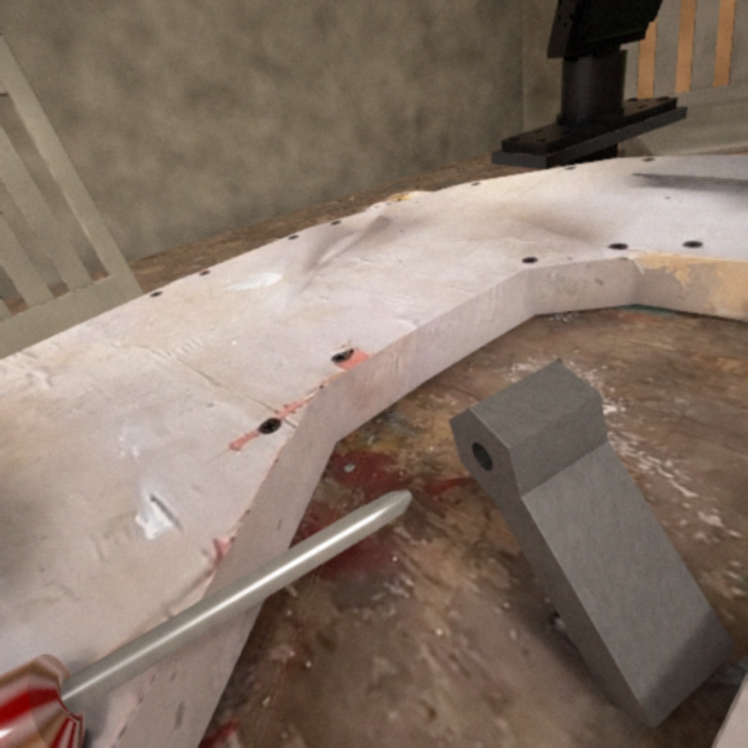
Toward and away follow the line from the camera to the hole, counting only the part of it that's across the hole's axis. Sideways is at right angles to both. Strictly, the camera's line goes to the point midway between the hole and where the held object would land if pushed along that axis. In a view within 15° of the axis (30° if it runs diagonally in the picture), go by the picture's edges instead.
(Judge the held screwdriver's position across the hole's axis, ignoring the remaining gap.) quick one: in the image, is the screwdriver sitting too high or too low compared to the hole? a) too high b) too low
a
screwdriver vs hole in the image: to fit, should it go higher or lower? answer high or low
low
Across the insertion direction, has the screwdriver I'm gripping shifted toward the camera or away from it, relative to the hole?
It has shifted toward the camera.
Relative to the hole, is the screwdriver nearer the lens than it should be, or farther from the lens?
Nearer
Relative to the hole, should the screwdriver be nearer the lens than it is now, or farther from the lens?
Farther
